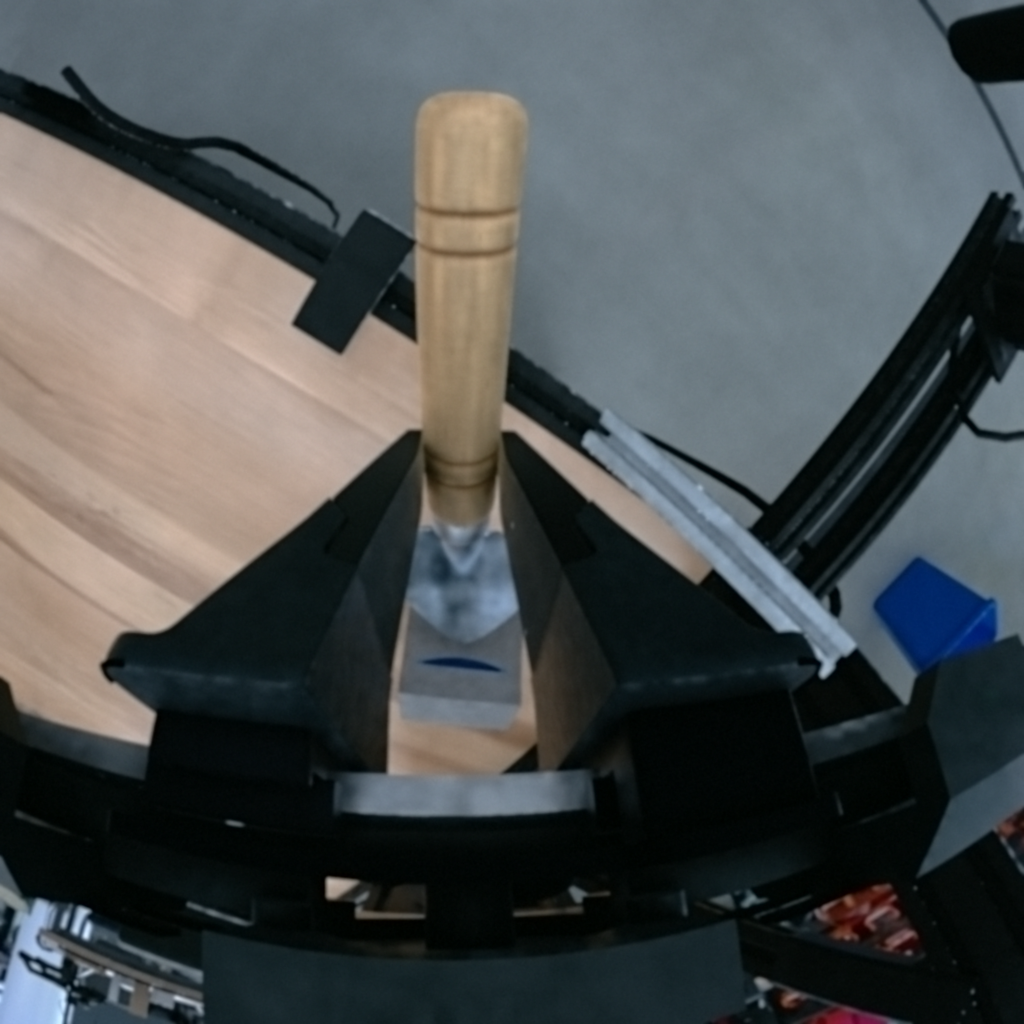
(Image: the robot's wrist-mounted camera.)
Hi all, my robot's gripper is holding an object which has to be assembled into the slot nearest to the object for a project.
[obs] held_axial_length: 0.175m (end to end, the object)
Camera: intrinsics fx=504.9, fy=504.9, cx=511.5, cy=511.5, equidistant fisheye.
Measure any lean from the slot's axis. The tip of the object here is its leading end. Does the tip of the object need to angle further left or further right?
Further left
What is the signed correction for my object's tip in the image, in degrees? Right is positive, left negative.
-5°
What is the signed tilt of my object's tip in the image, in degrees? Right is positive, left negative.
5°
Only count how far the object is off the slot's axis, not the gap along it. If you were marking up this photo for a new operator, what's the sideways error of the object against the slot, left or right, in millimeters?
Left, 1.3 mm
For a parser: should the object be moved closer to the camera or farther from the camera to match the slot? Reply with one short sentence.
It should be moved closer to the camera.
